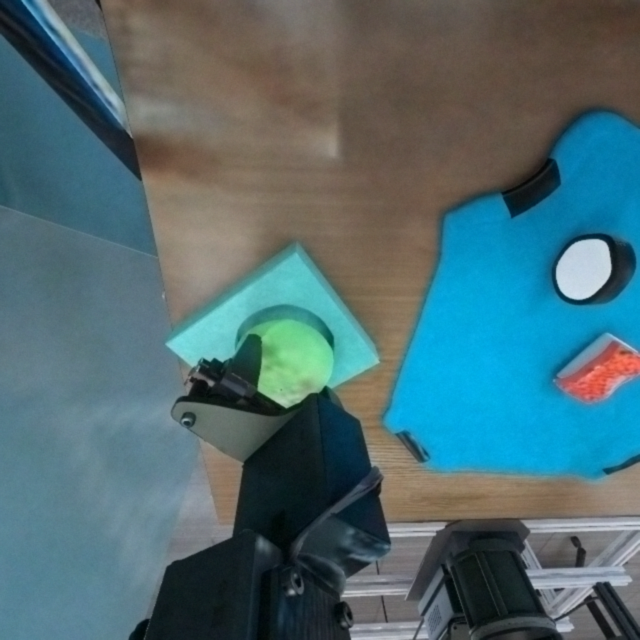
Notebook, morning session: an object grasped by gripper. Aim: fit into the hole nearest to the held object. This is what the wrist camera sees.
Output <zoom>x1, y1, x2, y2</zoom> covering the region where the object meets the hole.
<zoom>210, 230, 400, 420</zoom>
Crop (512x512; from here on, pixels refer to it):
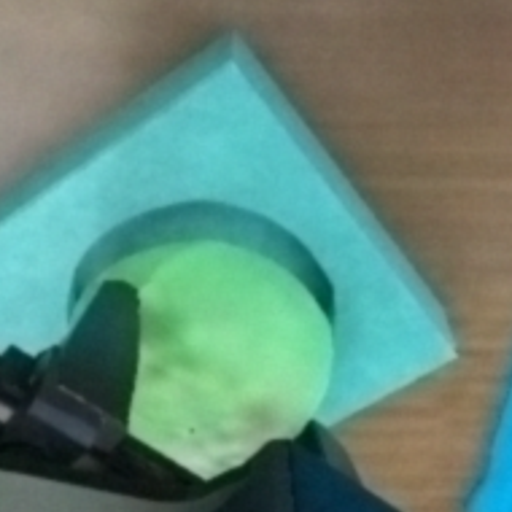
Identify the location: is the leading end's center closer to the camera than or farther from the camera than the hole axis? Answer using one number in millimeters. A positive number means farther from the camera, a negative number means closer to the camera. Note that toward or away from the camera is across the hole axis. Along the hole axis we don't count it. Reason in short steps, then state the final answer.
Leading end at [199, 351], hole at [200, 321]
Gap along the axis ≈ 7.2 mm
Pushed straight in, it lands at [200, 333]
Its miss has a component of 11.7 px farther from the camera
Scale that way ≈ 3.24 px/mm
Offset = 11.7 / 3.24 = 3.6 mm
Answer: 3.6
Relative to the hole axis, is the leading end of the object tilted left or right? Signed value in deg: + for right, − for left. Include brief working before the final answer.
Leading end at [199, 351]
20 mm back along its center line: [192, 406]
If it were straight, that would be at [194, 407]
The difference has a component of 1.9 px left
At about 4.51 px/mm, that's 1.9 / 4.51 = 0.4 mm
Its rear end leans asin(0.4 / 20) = 1° that way, so its leading end points right
Answer: 1
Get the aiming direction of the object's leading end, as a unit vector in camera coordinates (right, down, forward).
[-0.02, -0.51, 0.86]
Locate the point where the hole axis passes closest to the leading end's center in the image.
[198, 339]
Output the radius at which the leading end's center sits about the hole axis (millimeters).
3.6
